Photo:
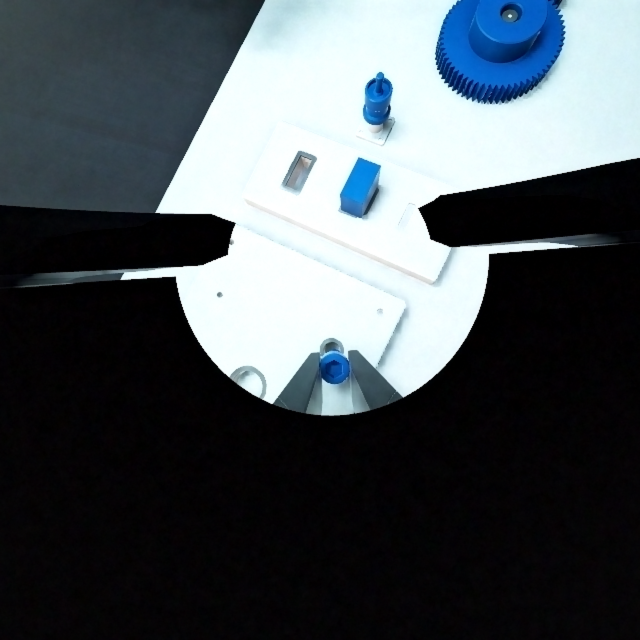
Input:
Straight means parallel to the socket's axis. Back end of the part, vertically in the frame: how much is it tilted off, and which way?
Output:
6.5°, down
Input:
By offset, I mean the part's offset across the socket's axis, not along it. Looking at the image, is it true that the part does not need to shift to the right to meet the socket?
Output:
Yes
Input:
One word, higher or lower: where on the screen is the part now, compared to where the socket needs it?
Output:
lower
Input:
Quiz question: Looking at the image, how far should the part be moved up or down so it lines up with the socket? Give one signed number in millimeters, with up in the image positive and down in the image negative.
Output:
+4 mm
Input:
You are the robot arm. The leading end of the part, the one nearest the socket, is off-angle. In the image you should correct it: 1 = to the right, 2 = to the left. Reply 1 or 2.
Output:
1
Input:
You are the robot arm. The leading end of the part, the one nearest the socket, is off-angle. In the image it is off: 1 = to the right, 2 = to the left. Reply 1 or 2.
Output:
2
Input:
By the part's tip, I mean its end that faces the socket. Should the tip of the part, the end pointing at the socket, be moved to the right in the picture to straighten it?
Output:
Yes
